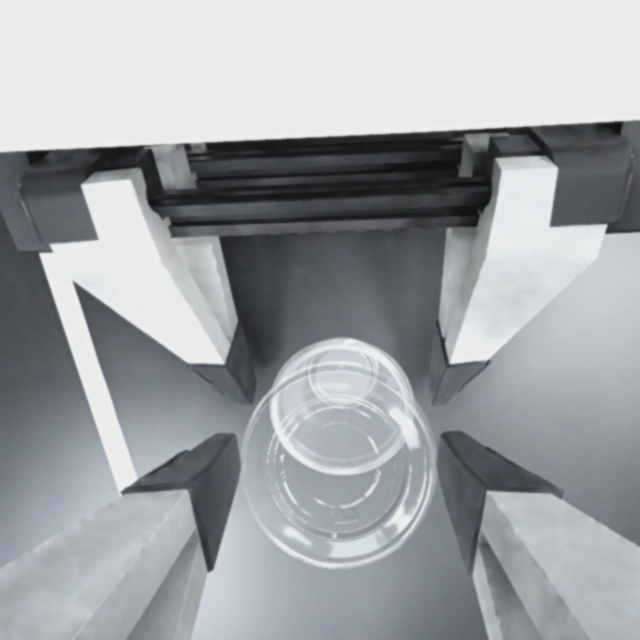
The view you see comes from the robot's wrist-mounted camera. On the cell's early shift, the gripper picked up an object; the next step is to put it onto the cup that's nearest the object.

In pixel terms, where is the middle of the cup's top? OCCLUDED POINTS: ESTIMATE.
(341, 410)
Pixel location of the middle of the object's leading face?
(338, 461)
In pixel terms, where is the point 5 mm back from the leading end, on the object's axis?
(337, 463)
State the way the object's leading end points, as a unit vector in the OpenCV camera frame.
[0.06, 0.15, 0.99]
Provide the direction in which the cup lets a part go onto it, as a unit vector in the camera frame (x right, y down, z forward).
[0.06, -0.22, 0.97]
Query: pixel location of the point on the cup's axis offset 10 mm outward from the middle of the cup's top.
(340, 424)
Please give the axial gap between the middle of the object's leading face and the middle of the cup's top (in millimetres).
33.2 mm
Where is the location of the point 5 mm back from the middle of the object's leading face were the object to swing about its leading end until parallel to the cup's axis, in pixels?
(337, 472)
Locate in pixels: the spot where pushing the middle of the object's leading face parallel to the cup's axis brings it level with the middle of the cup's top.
(340, 408)
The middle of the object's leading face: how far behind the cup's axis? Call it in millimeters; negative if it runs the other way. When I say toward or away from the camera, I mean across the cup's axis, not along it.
-0.7
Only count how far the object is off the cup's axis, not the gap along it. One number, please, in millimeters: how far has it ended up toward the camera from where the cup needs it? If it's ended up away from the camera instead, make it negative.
+0.7 mm
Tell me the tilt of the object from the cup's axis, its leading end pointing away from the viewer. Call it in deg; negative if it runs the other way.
22
